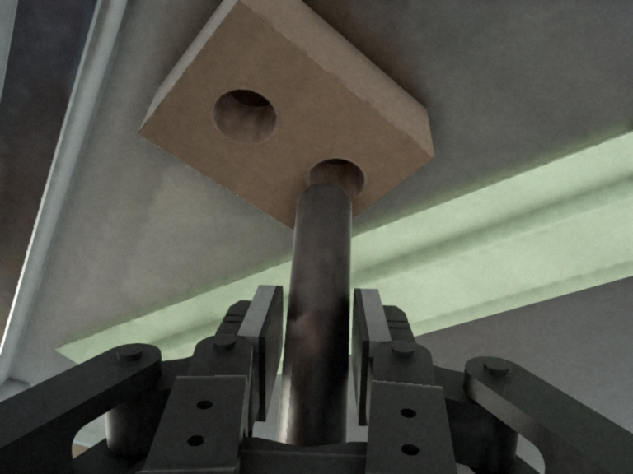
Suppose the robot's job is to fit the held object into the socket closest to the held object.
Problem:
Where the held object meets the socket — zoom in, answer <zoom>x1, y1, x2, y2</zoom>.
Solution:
<zoom>140, 100, 460, 420</zoom>
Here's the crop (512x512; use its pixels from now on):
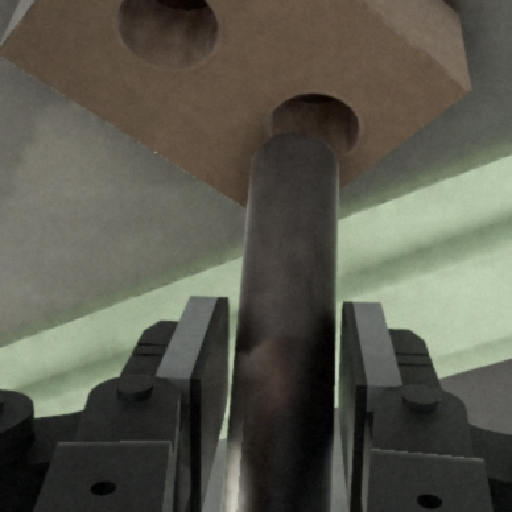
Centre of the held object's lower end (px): [295, 152]
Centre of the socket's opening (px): [313, 130]
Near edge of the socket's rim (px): [315, 93]
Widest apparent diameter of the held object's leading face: 79 px
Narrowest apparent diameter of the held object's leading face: 42 px
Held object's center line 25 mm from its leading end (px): [289, 263]
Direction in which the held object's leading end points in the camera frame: [0.05, -0.89, 0.46]
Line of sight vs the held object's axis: 58°
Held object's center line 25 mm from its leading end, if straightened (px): [290, 242]
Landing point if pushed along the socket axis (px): [296, 137]
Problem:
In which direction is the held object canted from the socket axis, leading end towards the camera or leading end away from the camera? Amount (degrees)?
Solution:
16° towards
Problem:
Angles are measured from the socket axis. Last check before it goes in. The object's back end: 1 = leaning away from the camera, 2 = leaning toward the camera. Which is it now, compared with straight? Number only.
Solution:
1
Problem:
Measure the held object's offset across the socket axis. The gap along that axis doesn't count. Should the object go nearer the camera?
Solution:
Yes
